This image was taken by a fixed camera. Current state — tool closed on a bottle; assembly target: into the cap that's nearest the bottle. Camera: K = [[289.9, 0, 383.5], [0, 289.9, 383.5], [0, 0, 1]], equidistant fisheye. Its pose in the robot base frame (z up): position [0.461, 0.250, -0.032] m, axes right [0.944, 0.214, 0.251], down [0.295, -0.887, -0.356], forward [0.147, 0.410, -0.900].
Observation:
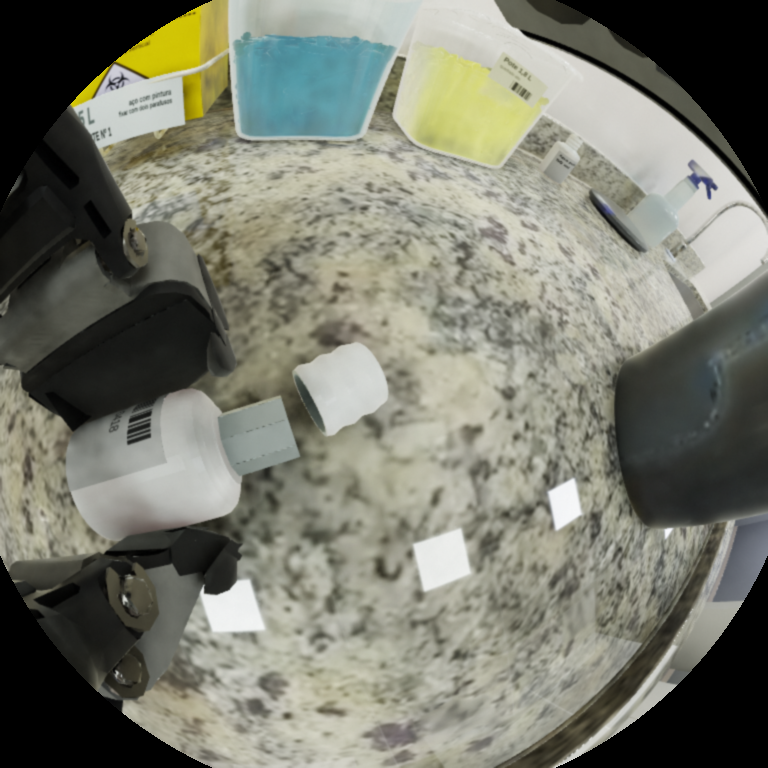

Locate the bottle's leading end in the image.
(289, 425)
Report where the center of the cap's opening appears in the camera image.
(309, 403)
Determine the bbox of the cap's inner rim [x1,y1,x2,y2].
[294, 373, 325, 432]
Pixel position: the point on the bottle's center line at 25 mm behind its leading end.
(198, 454)
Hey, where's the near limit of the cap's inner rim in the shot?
(313, 400)
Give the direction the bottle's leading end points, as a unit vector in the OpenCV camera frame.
[0.89, -0.28, 0.35]
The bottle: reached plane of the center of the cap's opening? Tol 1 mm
No
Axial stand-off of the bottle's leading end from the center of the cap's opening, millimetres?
8 mm
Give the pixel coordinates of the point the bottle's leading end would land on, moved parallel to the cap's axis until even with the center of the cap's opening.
(316, 411)
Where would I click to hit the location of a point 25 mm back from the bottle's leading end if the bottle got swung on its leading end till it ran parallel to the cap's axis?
(204, 471)
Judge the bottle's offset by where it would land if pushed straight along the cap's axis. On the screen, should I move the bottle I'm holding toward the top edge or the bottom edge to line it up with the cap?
top
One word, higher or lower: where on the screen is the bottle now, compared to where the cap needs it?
lower
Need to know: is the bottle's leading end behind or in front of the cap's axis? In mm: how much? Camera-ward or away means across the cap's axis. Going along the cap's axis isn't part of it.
4 mm in front
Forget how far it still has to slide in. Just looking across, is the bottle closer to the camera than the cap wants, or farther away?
closer
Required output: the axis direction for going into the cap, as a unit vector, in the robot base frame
[0.69, 0.72, 0.00]
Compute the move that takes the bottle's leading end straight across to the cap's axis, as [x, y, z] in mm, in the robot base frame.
[-2.6, 2.5, -3.6]
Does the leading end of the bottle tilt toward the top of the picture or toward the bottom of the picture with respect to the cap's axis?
Down
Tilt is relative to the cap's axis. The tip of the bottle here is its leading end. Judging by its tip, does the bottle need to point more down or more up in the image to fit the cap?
up
